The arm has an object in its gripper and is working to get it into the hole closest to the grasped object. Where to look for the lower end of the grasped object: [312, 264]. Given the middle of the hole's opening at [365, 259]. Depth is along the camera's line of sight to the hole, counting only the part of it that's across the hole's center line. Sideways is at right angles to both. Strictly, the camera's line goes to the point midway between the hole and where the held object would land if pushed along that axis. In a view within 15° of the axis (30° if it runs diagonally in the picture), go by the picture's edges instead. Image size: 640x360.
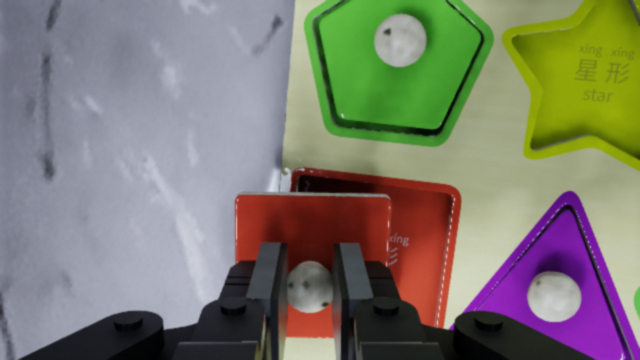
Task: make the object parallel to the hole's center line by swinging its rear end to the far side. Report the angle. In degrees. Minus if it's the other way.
-1.2

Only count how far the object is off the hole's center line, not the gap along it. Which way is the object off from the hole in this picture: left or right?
left

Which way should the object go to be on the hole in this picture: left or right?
right

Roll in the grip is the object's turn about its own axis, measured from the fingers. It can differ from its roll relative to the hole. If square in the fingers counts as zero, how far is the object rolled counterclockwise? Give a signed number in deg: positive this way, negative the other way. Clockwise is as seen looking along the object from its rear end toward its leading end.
-0.7

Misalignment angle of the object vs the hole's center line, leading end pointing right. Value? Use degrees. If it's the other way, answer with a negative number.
-10.8

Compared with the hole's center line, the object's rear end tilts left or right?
right

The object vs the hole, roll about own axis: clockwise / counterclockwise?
counterclockwise

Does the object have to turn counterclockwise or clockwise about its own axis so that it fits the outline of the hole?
clockwise

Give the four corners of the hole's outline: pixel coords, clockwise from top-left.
[296, 173], [454, 193], [433, 343], [282, 319]

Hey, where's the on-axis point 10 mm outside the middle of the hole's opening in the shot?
[361, 269]

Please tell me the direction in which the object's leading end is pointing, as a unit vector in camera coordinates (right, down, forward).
[0.00, -0.25, 0.97]

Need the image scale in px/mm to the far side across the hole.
3.4

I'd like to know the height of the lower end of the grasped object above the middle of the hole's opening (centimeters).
0.8 cm

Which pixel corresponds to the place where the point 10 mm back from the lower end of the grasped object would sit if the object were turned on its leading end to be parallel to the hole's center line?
[305, 275]

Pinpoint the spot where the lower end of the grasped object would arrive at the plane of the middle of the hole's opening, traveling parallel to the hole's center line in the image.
[316, 256]

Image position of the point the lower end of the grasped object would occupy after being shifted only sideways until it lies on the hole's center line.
[362, 267]
